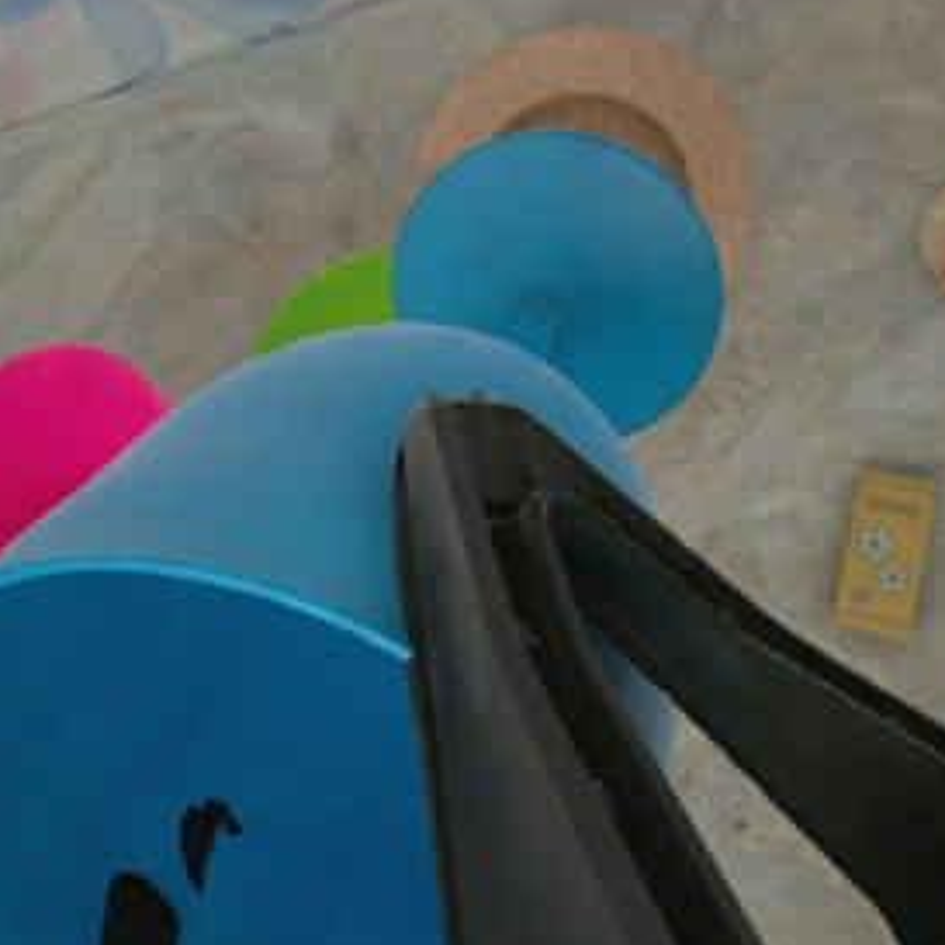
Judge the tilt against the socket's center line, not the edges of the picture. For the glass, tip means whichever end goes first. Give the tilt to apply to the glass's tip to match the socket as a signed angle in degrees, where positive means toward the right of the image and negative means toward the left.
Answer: -10°
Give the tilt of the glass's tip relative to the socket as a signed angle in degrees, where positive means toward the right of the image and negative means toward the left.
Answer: +10°
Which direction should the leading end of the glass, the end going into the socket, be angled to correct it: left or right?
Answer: left
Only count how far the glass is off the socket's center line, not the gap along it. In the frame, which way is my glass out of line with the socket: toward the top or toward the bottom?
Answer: top
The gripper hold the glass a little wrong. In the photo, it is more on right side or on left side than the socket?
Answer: Left side
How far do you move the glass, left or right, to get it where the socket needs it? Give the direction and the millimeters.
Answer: 6.2 mm right
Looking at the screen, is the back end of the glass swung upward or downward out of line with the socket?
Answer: downward
